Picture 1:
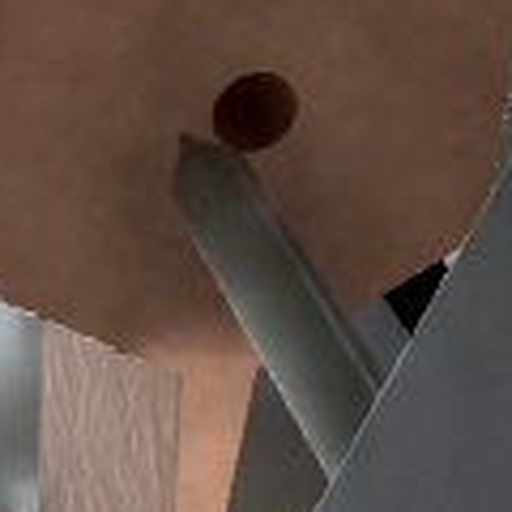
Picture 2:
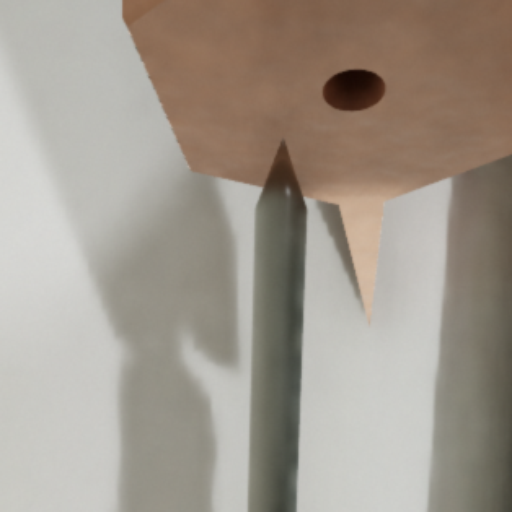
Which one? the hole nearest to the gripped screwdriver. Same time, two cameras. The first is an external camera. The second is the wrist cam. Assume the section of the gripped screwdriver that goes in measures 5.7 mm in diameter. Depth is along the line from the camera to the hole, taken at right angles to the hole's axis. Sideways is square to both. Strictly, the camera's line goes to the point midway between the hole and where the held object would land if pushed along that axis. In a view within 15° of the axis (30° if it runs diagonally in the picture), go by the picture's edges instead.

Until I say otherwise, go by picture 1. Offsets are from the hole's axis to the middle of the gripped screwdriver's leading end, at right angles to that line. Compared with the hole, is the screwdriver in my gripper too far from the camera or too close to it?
It's too close to the camera.
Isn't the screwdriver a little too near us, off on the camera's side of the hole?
Yes
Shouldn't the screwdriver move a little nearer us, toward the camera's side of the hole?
No
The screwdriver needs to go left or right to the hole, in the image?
Right
